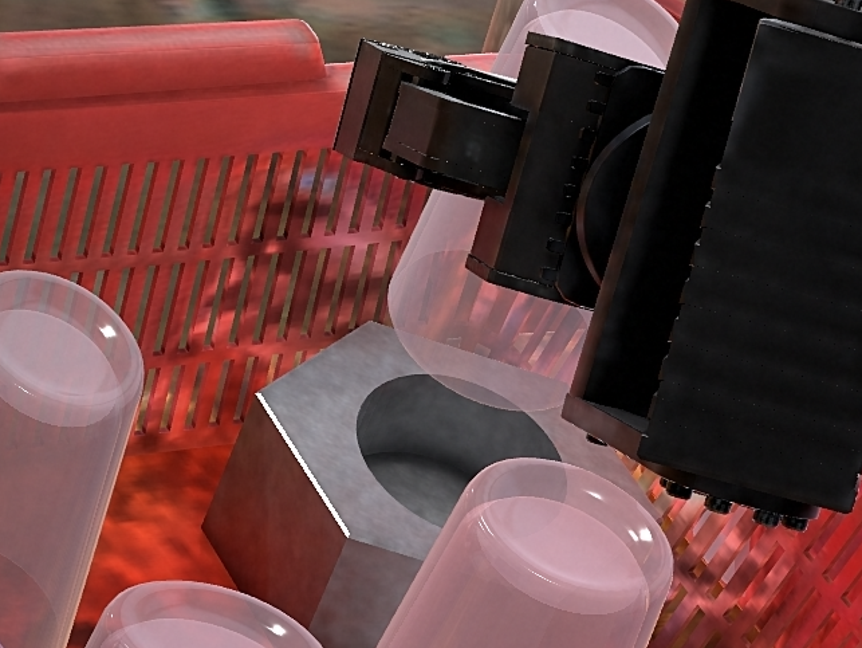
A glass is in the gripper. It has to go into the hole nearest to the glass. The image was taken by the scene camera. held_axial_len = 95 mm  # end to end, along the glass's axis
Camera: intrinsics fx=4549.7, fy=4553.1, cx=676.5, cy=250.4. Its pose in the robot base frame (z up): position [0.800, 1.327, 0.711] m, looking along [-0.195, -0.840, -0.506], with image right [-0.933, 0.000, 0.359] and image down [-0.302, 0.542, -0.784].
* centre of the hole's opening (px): (462, 455)
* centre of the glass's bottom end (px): (491, 329)
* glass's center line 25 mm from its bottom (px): (525, 252)
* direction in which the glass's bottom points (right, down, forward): [-0.35, 0.77, 0.54]
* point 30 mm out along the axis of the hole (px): (501, 366)
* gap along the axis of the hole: 53 mm
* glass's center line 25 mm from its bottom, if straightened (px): (525, 251)
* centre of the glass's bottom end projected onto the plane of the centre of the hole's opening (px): (422, 488)

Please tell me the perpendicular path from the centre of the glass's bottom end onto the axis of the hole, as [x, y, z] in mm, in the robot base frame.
[-10.0, -19.8, 0.0]

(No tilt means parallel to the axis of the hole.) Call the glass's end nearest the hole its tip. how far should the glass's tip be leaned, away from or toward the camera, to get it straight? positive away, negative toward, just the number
-1.9°

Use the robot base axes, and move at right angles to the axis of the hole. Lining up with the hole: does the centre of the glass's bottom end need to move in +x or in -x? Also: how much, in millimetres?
10 mm -x

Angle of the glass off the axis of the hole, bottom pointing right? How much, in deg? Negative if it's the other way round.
+0.1

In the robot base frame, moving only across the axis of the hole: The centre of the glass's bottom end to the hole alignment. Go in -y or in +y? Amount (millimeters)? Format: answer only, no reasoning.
20 mm -y

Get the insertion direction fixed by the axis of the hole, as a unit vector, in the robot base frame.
[0.00, 0.00, -1.00]

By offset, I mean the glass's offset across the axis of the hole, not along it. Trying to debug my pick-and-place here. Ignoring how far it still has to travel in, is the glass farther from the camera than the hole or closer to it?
Closer

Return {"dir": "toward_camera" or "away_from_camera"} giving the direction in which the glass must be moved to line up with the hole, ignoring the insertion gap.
{"dir": "away_from_camera"}
